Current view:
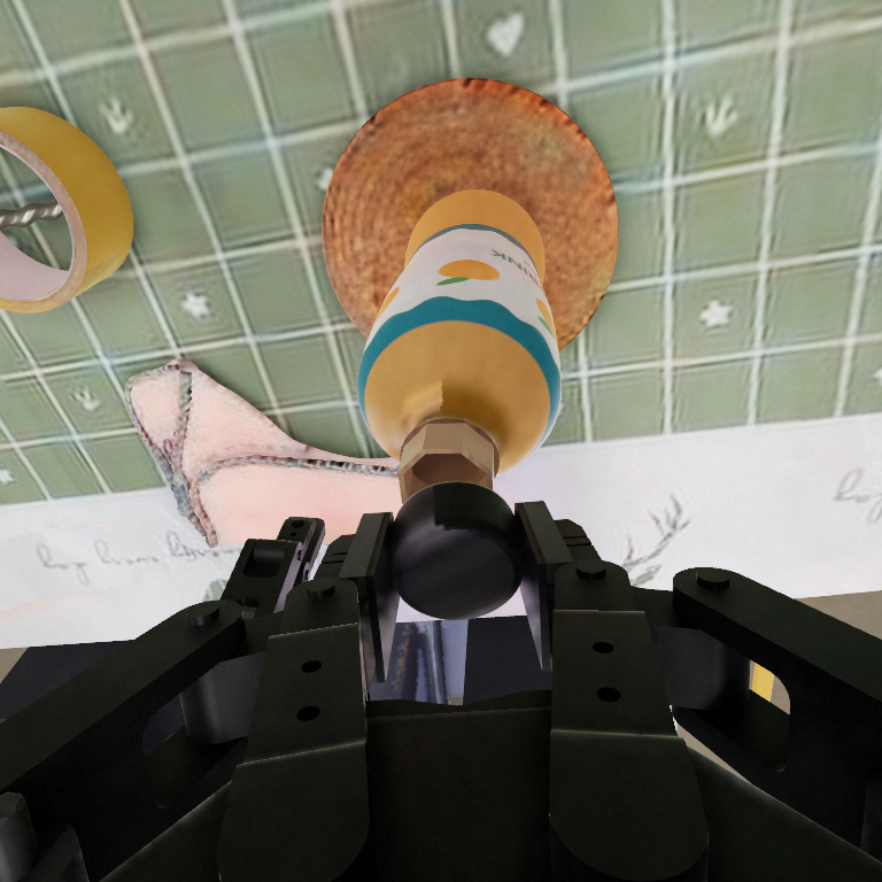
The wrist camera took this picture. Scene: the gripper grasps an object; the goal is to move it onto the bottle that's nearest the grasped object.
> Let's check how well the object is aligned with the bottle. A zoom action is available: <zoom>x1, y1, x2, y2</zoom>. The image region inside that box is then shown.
<zoom>360, 410, 550, 600</zoom>
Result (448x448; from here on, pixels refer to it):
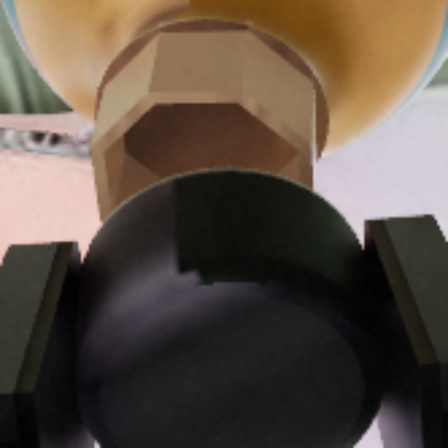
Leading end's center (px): (223, 276)
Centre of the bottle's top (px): (201, 184)
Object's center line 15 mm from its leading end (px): (230, 377)
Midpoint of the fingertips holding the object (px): (228, 345)
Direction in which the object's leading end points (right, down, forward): [-0.03, -0.52, 0.85]
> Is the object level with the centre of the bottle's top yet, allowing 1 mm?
No
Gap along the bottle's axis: 0.54 cm
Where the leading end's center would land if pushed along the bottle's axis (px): (226, 242)
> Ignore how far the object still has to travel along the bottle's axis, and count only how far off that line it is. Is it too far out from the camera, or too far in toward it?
Too far out from the camera, 7.3 mm.
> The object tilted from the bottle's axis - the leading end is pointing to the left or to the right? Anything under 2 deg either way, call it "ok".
Left
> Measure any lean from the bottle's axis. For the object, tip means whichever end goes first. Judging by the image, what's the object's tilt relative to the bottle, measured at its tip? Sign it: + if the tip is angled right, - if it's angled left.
-6°
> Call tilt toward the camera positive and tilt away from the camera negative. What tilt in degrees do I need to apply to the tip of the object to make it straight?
+2°
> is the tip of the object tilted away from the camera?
yes
